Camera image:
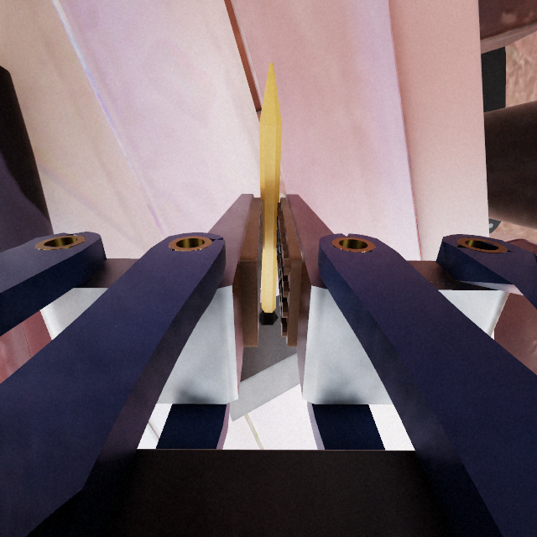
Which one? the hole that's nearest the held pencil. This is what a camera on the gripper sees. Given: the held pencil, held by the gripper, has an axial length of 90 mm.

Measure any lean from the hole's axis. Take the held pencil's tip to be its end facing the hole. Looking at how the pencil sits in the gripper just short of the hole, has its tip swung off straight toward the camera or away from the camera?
Its tip has swung 8° toward the camera.
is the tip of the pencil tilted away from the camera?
no
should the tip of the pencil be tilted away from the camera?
yes
